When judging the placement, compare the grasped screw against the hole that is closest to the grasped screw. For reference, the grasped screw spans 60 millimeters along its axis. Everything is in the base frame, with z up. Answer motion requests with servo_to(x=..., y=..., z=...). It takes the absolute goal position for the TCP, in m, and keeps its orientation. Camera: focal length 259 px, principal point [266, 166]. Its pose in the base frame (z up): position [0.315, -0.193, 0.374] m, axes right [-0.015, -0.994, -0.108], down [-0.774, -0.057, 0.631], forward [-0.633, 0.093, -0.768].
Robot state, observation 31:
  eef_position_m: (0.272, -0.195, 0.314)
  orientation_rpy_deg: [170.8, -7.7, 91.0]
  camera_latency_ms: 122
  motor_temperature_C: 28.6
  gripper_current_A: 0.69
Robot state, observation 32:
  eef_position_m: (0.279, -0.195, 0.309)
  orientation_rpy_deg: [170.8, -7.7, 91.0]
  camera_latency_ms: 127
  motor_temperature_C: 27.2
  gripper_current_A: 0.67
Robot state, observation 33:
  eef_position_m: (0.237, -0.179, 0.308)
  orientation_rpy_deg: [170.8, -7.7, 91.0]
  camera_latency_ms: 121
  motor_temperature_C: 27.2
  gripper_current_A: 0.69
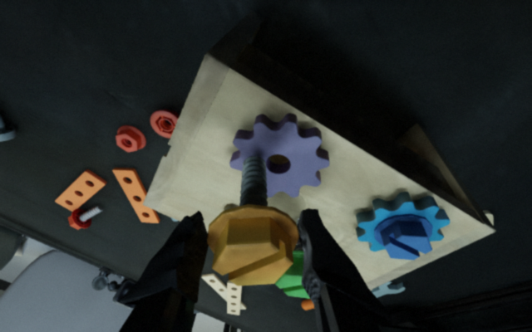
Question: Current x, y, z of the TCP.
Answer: (0.237, -0.179, 0.308)

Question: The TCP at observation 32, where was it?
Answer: (0.279, -0.195, 0.309)

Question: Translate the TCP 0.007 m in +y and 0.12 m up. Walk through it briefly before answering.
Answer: Now at (0.237, -0.179, 0.308)
Move by (0.000, 0.007, 0.120)
x: 0.237 + 0.000 = 0.237
y: -0.179 + 0.007 = -0.172
z: 0.308 + 0.120 = 0.428
Answer: servo_to(x=0.237, y=-0.172, z=0.428)

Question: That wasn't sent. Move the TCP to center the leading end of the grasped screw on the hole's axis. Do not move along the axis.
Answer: servo_to(x=0.233, y=-0.191, z=0.308)
